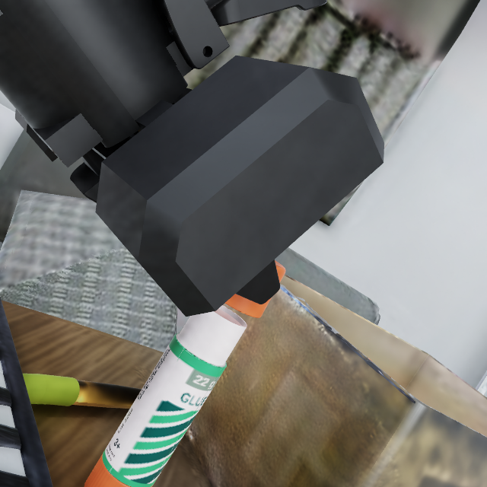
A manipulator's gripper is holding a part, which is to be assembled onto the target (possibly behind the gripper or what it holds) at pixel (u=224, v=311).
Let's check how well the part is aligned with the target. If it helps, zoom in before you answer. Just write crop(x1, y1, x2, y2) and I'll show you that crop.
crop(170, 250, 280, 360)
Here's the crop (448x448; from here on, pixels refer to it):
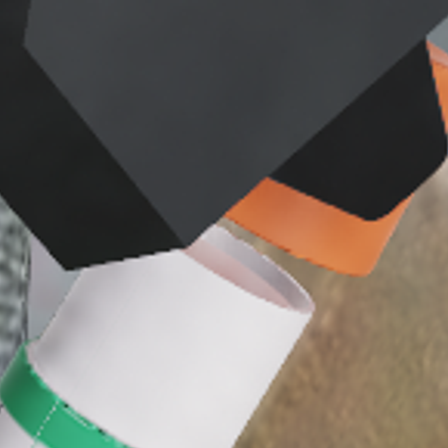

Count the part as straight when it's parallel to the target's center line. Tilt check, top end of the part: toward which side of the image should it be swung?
Right

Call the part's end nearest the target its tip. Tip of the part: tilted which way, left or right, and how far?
2° to the right

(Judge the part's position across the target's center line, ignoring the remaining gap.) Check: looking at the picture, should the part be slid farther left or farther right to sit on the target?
Farther left

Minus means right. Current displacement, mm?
-1.4 mm
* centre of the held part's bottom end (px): (261, 212)
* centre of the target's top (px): (221, 251)
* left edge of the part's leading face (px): (154, 151)
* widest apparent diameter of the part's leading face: 247 px
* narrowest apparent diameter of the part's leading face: 45 px
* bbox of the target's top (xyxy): [127, 191, 315, 313]
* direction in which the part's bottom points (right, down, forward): [-0.48, 0.87, 0.08]
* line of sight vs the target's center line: 79°
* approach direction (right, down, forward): [-0.52, 0.85, 0.08]
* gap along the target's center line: 5.6 mm
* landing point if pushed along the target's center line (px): (234, 257)
